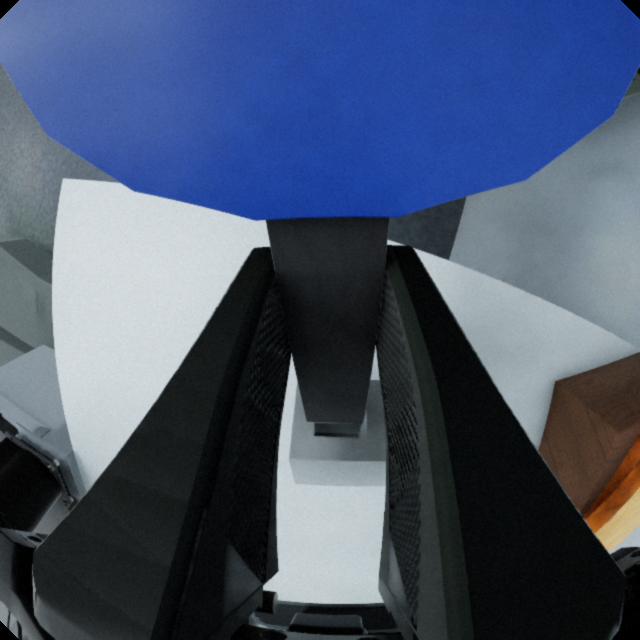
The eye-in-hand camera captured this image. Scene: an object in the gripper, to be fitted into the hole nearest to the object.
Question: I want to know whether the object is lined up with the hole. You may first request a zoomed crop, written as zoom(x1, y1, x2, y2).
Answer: zoom(240, 280, 450, 490)
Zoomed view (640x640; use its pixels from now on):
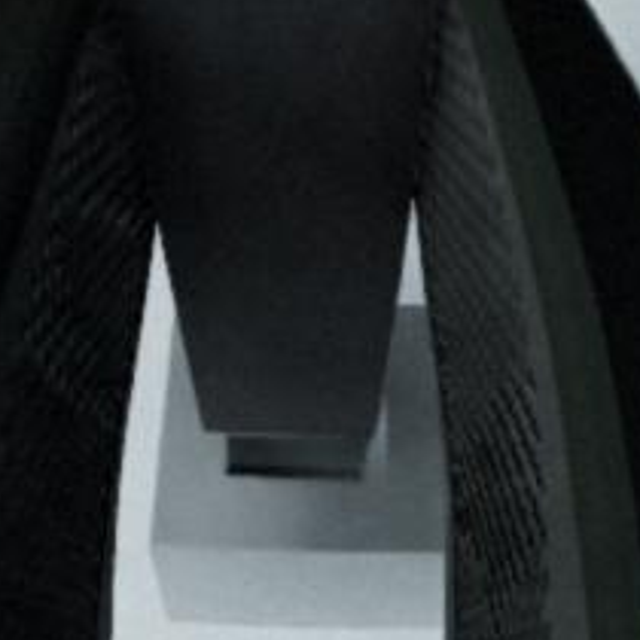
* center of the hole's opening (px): (306, 436)
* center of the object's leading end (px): (291, 419)
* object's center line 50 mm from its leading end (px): (283, 154)
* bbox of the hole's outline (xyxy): [222, 391, 388, 480]
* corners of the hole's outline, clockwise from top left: (228, 391), (385, 397), (388, 480), (222, 475)
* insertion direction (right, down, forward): [-0.02, 0.69, 0.72]
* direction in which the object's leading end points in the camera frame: [0.06, 0.68, 0.73]
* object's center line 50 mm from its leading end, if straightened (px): (329, 149)
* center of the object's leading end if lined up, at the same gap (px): (310, 416)
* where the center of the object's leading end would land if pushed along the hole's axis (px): (288, 438)

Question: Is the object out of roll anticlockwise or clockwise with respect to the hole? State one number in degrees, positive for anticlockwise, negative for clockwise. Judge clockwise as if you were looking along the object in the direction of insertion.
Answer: +0.1

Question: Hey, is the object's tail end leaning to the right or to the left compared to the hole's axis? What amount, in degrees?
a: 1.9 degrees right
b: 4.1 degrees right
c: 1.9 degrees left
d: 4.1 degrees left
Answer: d

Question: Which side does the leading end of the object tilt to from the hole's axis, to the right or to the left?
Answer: right

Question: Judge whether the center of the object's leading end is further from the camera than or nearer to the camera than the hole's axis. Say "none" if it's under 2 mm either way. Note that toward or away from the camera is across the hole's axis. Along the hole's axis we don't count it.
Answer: none

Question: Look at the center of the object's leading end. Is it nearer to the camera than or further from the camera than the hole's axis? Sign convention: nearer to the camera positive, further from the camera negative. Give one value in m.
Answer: +0.0007
